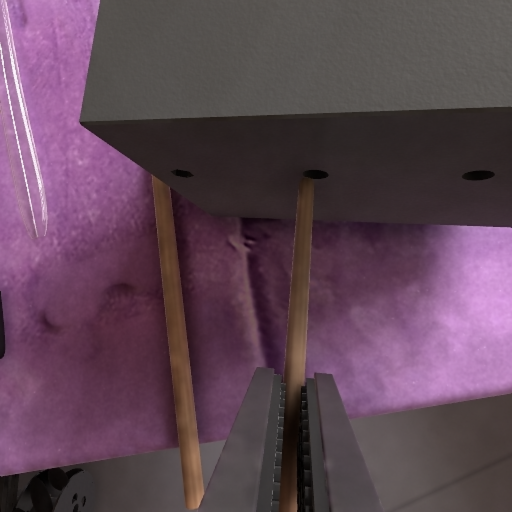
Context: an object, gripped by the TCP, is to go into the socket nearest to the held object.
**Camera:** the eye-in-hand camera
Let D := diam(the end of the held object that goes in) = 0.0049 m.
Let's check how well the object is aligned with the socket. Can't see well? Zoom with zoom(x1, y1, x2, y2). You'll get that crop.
zoom(240, 110, 390, 260)
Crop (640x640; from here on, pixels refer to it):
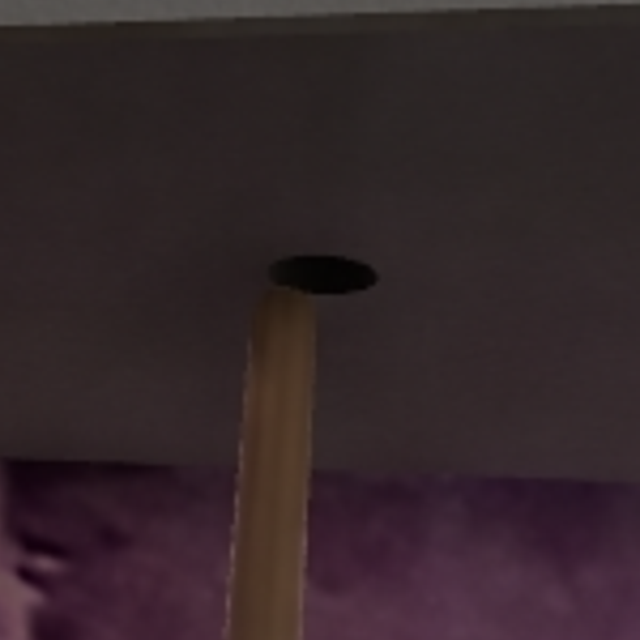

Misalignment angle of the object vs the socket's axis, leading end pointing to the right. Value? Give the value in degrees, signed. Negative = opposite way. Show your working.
Leading end at (285, 291)
10 mm back along its center line: (275, 445)
If it were straight, that would be at (272, 444)
The difference has a component of 3.5 px to the right
At about 16.07 px/mm, that's 3.5 / 16.07 = 0.2 mm
Its back end leans asin(0.2 / 10) = 1° that way, so its leading end points to the left
=> -1

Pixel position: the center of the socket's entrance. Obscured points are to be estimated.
(321, 275)

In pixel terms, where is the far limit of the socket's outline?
(319, 294)

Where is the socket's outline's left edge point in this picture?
(264, 272)

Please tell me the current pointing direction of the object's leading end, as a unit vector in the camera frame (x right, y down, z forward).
[0.08, -0.99, 0.13]

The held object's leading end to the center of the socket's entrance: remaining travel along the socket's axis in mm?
1.9 mm

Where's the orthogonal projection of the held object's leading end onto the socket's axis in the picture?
(319, 303)

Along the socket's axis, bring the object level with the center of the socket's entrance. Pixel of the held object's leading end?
(288, 262)
